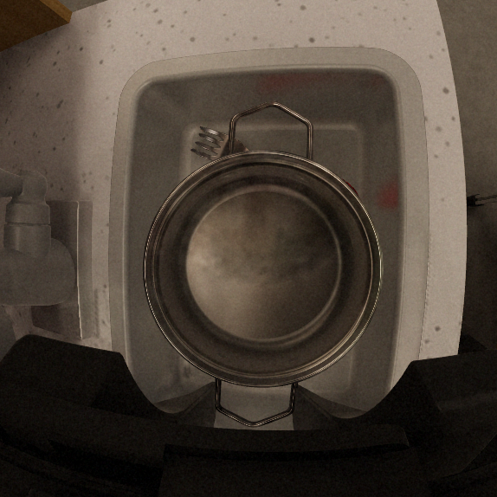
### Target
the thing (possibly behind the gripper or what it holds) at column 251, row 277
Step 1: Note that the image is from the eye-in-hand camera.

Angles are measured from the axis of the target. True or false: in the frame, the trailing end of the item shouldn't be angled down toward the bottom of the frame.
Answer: False
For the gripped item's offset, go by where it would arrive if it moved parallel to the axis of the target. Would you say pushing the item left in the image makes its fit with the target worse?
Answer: No
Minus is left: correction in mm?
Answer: -8 mm
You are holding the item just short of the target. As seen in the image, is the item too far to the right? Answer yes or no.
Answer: Yes
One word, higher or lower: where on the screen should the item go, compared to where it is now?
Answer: lower
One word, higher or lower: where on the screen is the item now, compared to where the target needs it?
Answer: higher
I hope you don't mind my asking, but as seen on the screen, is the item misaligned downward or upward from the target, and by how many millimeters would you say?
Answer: Upward, 8 mm
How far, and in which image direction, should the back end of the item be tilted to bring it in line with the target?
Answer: 10° to the left
